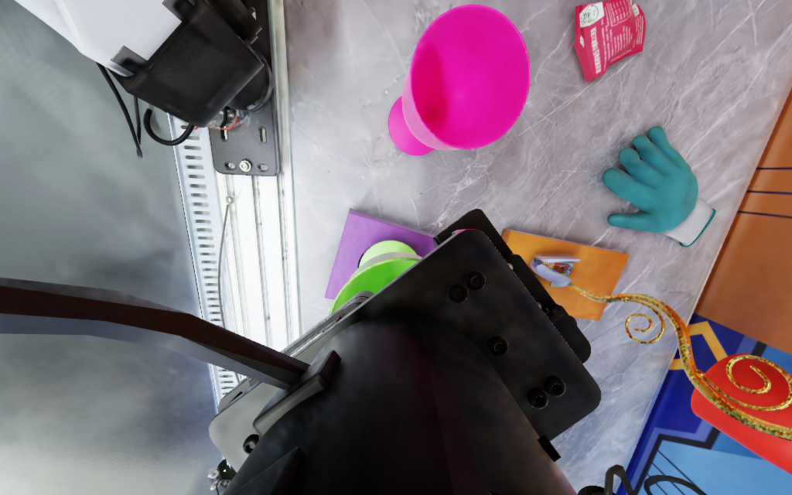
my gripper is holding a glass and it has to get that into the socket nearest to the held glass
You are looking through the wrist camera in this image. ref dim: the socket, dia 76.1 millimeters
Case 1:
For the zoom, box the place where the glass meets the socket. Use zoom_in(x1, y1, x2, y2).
zoom_in(300, 200, 440, 340)
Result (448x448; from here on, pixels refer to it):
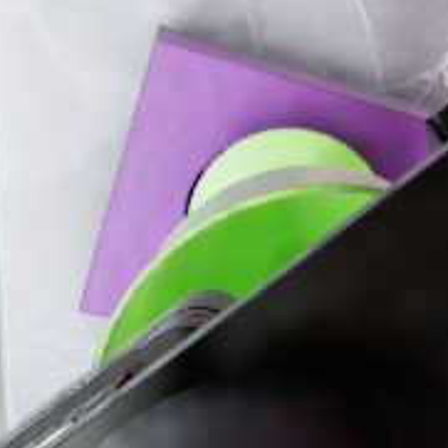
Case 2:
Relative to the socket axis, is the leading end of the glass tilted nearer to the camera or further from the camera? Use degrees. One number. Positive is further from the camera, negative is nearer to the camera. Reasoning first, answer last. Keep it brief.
If it were straight, the glass would be seen about 23° from end-on
It's seen about 12° from end-on
Its back end leans 23 - 12 = 11° nearer to the camera, so its leading end points further from the camera
Final answer: 11
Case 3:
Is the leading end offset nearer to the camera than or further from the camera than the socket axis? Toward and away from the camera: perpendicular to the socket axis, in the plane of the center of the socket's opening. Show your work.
Leading end at [288, 228], socket at [276, 220]
Gap along the axis ≈ 32.4 mm
Pushed straight in, it lands at [279, 198]
Its miss has a component of 20.3 px nearer to the camera
Scale that way ≈ 2.27 px/mm
Offset = 20.3 / 2.27 = 8.9 mm
Final answer: nearer
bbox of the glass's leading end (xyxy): [188, 128, 388, 325]
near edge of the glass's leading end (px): [261, 131]
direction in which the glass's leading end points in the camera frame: [-0.06, -0.11, 0.99]
